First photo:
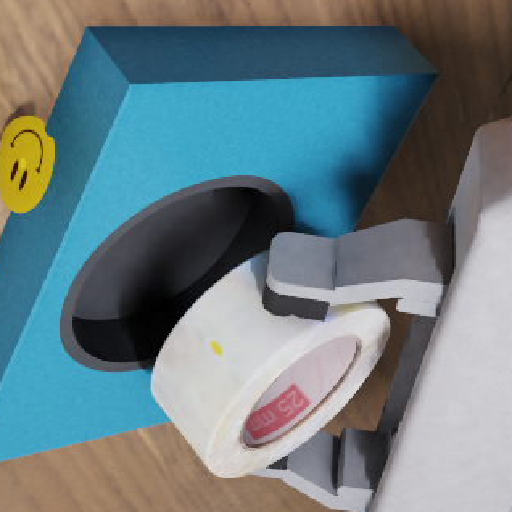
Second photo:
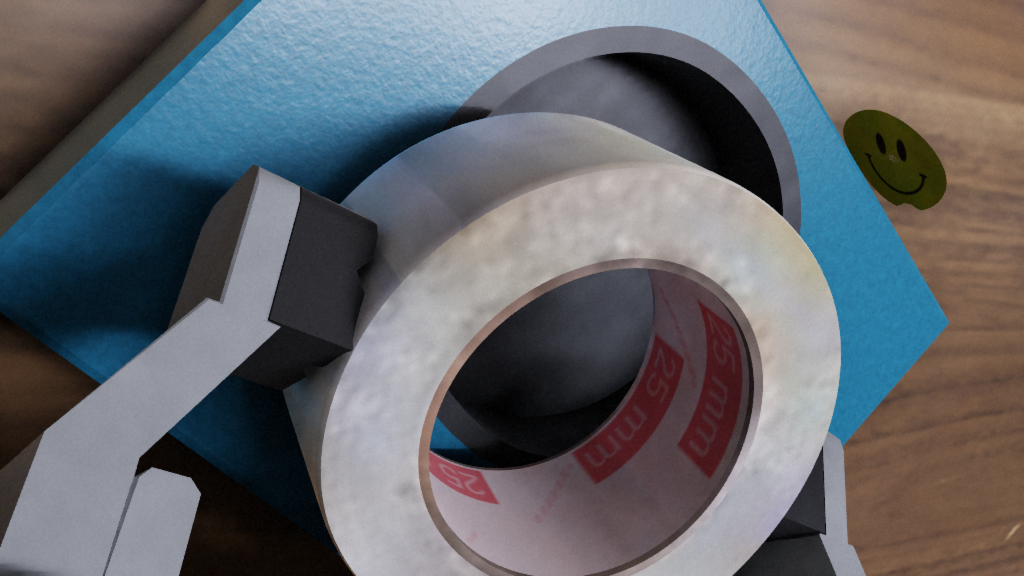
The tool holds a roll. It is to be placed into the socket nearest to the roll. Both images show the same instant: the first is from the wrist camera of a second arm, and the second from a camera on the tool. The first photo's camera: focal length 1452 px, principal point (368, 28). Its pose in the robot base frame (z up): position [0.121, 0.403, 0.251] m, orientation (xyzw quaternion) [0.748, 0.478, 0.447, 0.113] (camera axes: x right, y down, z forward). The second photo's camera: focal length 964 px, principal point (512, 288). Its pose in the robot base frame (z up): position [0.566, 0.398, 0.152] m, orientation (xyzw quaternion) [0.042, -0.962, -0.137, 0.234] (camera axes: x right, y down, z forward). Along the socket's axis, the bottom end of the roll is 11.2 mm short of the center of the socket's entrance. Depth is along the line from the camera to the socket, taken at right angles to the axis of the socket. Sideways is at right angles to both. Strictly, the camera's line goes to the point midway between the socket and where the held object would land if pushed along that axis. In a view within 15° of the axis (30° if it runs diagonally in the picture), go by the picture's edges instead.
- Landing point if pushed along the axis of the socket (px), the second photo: (485, 311)
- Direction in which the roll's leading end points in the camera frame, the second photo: [-0.34, -0.36, 0.87]

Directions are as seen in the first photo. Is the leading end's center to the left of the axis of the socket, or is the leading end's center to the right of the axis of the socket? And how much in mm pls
Right, 6.5 mm

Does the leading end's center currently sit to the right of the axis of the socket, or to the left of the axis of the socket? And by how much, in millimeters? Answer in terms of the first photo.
Right, 6.5 mm
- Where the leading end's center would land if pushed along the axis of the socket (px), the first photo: (222, 297)
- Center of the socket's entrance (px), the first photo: (180, 277)
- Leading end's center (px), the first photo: (241, 324)
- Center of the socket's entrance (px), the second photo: (615, 262)
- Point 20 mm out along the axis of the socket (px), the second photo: (688, 299)
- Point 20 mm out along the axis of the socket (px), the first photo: (215, 327)
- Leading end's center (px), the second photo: (517, 334)
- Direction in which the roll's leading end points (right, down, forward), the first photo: [-0.64, -0.60, 0.48]

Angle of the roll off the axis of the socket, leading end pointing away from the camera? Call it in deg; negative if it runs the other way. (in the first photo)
-5

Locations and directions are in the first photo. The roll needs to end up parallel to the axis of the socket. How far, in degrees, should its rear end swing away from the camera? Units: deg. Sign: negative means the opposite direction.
-5
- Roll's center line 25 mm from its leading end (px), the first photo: (293, 385)

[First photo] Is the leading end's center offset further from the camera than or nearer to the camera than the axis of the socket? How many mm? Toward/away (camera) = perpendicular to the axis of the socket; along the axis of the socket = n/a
Further, 22.8 mm

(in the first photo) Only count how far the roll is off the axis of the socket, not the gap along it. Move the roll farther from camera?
No
